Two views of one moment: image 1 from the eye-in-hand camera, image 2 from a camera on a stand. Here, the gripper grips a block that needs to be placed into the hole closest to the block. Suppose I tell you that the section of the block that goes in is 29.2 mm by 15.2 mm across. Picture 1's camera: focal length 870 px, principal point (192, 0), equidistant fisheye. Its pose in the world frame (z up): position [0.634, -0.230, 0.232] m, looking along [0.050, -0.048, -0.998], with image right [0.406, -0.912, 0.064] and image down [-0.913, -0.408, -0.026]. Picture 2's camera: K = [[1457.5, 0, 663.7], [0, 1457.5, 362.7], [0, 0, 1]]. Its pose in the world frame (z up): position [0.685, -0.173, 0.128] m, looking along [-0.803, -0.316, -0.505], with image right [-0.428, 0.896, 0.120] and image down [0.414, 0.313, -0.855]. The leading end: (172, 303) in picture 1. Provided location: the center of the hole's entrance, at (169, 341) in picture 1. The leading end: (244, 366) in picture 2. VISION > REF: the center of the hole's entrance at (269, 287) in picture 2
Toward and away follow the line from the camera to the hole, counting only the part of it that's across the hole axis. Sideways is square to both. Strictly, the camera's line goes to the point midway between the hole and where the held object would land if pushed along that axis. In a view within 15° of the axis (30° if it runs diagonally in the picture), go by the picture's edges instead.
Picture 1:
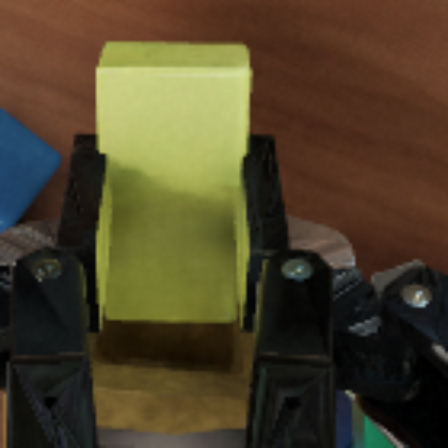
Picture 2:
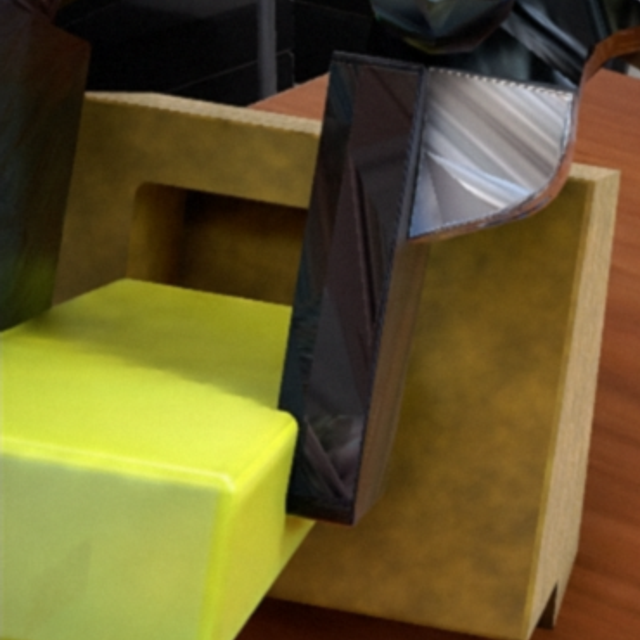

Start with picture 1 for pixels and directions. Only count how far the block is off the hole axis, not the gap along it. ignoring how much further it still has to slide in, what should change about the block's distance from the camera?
make it closer
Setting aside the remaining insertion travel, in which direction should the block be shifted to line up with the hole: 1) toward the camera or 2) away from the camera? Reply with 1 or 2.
1
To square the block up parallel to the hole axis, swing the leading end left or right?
Left
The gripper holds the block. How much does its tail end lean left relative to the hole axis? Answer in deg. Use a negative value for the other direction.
6
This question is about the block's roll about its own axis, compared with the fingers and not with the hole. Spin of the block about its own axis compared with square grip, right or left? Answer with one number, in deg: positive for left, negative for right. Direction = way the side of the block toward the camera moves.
0
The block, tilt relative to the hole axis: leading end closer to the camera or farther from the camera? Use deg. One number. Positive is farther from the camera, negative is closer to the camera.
0
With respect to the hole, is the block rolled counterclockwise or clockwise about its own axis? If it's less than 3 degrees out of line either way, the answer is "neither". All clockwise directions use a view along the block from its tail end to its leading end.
neither
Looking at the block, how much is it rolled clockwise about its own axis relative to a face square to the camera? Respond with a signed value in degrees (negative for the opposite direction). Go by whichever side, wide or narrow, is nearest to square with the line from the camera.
0
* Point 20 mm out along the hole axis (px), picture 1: (179, 270)
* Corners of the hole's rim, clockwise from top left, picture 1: (98, 309), (239, 321), (245, 374), (92, 362)
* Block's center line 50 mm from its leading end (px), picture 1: (175, 102)
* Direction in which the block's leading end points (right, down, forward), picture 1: [-0.02, 0.96, 0.29]
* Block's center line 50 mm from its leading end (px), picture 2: (61, 507)
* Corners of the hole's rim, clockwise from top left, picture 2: (133, 179), (424, 228), (403, 395), (119, 345)
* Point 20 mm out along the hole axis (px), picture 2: (195, 314)
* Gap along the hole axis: 4.7 mm
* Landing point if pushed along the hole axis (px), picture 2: (260, 358)
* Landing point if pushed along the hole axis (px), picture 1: (169, 319)
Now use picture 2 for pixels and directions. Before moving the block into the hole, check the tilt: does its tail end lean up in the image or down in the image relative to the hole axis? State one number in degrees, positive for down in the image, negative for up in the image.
4
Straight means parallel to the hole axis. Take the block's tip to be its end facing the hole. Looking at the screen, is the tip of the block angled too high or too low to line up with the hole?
Too high
